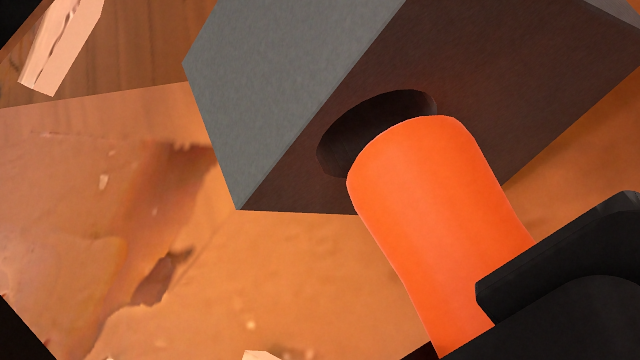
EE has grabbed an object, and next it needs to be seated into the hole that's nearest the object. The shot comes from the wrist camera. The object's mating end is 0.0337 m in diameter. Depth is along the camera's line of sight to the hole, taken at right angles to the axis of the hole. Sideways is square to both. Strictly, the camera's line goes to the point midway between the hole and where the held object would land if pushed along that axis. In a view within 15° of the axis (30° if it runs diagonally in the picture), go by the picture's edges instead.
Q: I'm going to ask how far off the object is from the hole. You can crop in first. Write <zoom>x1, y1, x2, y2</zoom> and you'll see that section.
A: <zoom>210, 10, 550, 350</zoom>
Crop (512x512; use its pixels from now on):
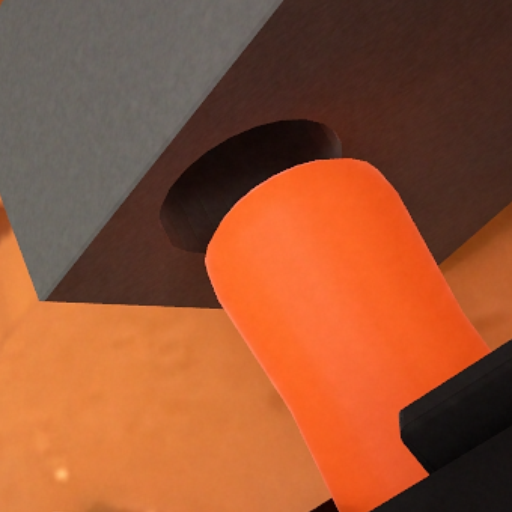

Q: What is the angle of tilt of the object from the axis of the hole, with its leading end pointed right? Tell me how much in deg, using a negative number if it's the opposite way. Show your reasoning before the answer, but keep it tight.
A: Leading end at (289, 217)
30 mm back along its center line: (377, 364)
If it were straight, that would be at (373, 367)
The difference has a component of 4.3 px right
At about 6.61 px/mm, that's 4.3 / 6.61 = 0.7 mm
Its rear end leans asin(0.7 / 30) = 1° that way, so its leading end points left
Answer: -1

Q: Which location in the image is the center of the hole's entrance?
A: (251, 190)

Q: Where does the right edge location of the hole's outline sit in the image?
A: (340, 141)

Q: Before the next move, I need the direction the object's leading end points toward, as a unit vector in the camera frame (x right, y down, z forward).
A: [-0.38, -0.77, 0.52]

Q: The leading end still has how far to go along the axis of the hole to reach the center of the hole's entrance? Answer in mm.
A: 8.7 mm

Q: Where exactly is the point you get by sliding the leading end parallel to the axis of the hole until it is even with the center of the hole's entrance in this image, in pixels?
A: (267, 179)

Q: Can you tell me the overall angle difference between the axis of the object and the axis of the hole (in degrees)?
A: 1°
